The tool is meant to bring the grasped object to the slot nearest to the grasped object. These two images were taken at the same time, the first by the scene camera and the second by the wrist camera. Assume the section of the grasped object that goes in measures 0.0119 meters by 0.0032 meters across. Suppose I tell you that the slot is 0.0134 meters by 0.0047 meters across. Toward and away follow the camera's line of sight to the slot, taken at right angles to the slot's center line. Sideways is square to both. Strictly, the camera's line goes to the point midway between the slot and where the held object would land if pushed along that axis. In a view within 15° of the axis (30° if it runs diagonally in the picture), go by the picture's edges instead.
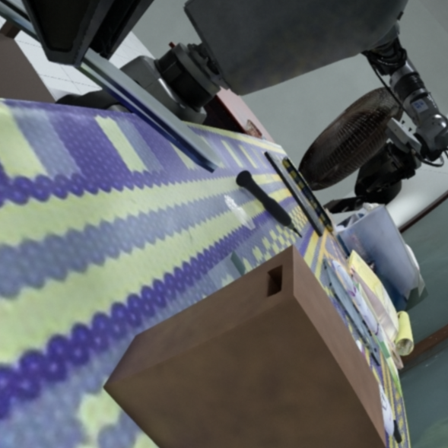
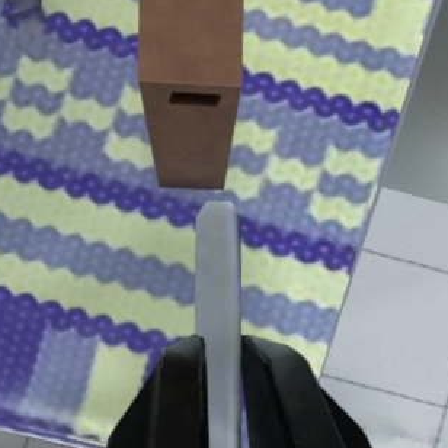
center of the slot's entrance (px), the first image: (273,280)
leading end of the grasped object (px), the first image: (217,166)
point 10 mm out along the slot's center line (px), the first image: (249,247)
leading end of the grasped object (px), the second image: (218,202)
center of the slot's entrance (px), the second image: (194,99)
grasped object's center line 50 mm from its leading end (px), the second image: (217,402)
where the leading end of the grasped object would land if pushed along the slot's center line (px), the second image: (220,81)
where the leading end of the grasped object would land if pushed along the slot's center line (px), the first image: (299,278)

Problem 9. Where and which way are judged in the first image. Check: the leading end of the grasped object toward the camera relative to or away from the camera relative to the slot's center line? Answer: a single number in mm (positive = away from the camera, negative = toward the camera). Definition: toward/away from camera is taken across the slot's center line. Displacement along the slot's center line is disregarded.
-8.0

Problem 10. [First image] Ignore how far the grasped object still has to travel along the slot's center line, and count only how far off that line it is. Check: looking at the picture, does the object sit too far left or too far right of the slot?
Too far right

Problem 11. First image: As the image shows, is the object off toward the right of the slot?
Yes

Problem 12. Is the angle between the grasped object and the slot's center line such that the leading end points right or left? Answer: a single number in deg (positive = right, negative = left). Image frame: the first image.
+9

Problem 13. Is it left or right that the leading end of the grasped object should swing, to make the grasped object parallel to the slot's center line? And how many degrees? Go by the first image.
left, 9 degrees

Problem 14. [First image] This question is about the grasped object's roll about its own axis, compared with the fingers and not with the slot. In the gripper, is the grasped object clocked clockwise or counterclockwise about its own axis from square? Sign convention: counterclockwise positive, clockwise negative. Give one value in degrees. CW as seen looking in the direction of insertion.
+3

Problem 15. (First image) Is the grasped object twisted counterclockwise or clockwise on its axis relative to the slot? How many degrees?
counterclockwise, 2 degrees
